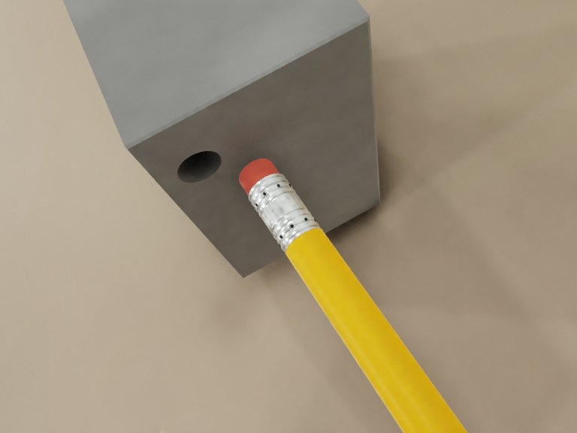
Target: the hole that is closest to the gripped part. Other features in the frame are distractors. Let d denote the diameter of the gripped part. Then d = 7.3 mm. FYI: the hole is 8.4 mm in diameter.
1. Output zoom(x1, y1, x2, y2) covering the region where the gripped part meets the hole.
zoom(100, 100, 350, 350)
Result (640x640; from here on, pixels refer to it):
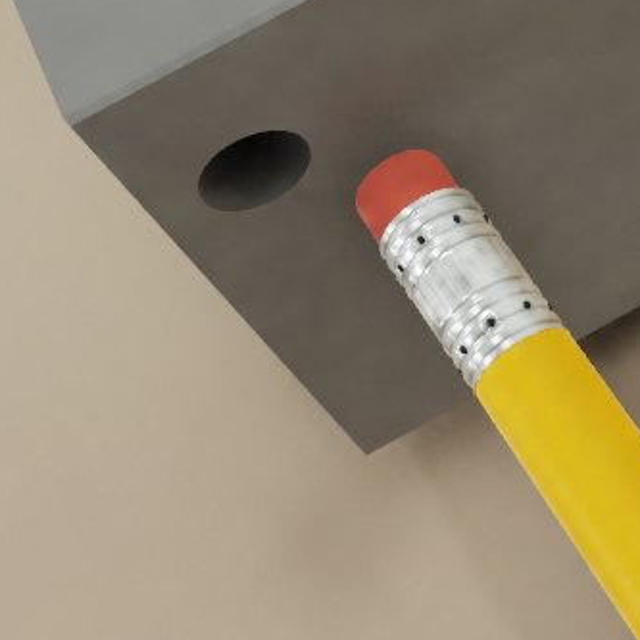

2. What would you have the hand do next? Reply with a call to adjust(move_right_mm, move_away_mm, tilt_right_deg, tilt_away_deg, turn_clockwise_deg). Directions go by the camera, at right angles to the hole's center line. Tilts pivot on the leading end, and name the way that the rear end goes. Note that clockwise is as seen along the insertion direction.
adjust(-8.3, 0.7, -5, 0, 0)
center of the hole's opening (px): (255, 172)
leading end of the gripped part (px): (394, 179)
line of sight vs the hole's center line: 55.0 degrees

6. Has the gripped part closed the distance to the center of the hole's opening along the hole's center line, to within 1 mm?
no
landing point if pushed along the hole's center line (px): (357, 113)
